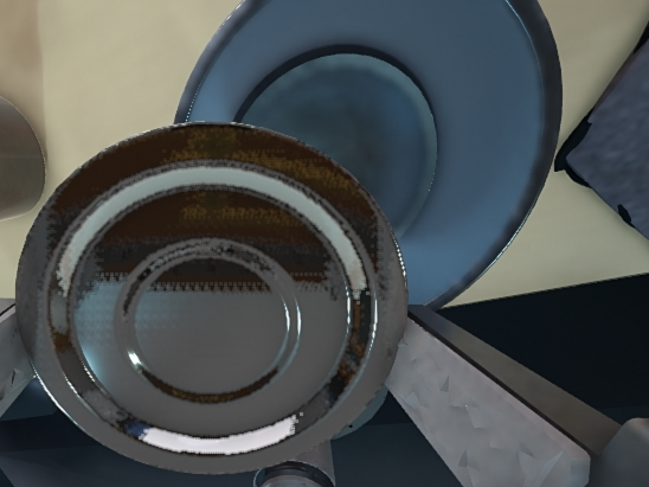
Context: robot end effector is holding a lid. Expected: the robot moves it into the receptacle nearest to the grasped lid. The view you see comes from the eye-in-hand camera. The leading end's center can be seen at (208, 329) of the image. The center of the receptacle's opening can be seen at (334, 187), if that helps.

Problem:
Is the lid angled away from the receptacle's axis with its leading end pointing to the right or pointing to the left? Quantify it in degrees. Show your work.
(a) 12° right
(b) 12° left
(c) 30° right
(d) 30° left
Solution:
Leading end at (208, 329)
10 mm back along its center line: (207, 354)
If it were straight, that would be at (197, 353)
The difference has a component of 10.4 px to the right
At about 5.2 px/mm, that's 10.4 / 5.2 = 2.0 mm
Its tail end leans asin(2.0 / 10) = 12° that way, so its leading end points to the left
=> b
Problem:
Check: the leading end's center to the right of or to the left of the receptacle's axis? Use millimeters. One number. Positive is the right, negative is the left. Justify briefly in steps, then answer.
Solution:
Leading end at (208, 329), receptacle at (334, 187)
Gap along the axis ≈ 14.5 mm
Pushed straight in, it lands at (220, 304)
Its miss has a component of 100.5 px to the left
Scale that way ≈ 4.51 px/mm
Offset = 100.5 / 4.51 = 22.3 mm
=> -22.3
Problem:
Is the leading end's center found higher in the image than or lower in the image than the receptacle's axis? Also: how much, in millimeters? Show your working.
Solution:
Leading end at (208, 329), receptacle at (334, 187)
Gap along the axis ≈ 14.5 mm
Pushed straight in, it lands at (220, 304)
Its miss has a component of 122.0 px toward the bottom of the picture
Scale that way ≈ 4.48 px/mm
Offset = 122.0 / 4.48 = 27.2 mm
=> Lower, 27.2 mm
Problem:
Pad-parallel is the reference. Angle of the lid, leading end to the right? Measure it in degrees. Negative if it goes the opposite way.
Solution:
0
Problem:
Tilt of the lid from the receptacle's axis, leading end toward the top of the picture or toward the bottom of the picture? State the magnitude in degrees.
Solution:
Up, 1°
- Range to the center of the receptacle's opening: 7.8 cm
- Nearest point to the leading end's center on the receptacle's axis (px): (344, 193)
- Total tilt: 12°
